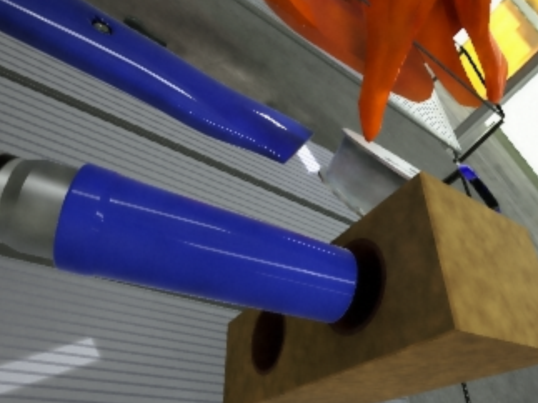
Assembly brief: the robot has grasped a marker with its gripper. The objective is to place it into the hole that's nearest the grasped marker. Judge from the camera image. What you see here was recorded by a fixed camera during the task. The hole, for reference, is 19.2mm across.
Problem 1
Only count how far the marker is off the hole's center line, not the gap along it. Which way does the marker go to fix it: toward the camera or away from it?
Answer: Away from the camera, 2.1 mm.

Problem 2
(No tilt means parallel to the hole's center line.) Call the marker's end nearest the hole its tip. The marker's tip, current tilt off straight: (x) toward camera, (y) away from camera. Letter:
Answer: x

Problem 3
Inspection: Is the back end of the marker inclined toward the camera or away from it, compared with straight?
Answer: The back end is inclined 9° away from the camera.

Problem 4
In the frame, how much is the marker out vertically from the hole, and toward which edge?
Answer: 0.7 mm, toward the bottom edge
